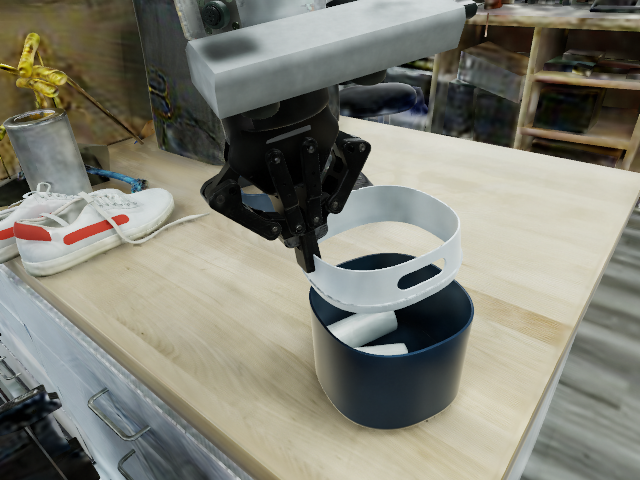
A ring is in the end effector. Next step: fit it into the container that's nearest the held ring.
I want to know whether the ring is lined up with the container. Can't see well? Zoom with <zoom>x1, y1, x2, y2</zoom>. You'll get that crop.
<zoom>210, 150, 540, 480</zoom>
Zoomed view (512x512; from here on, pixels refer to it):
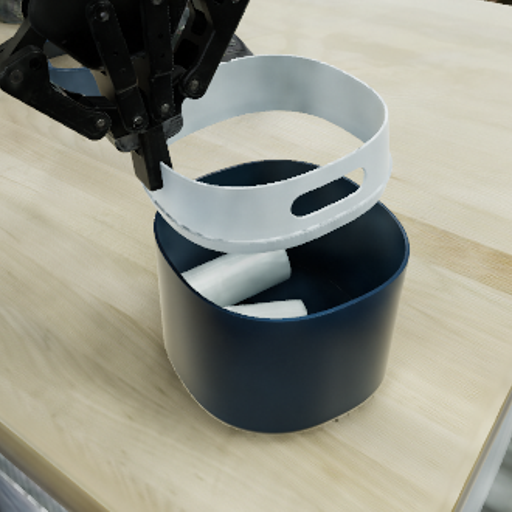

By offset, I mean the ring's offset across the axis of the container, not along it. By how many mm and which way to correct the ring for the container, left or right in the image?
10 mm right

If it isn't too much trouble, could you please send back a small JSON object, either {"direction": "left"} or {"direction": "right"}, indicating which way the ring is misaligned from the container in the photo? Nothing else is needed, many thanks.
{"direction": "left"}

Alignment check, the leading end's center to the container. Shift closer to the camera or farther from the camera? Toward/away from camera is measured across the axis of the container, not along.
closer

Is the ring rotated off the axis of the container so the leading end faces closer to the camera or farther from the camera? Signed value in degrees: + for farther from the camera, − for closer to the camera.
1.5

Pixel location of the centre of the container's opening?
(277,228)

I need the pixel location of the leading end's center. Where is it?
(261,172)

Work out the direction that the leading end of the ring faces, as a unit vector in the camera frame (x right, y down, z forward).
[0.14, 0.84, 0.53]

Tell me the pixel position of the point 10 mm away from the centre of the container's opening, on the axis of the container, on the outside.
(278,214)

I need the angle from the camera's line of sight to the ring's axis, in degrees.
54.4

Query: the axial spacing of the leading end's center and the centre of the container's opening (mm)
26

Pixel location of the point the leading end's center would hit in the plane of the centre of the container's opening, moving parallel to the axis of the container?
(260,208)
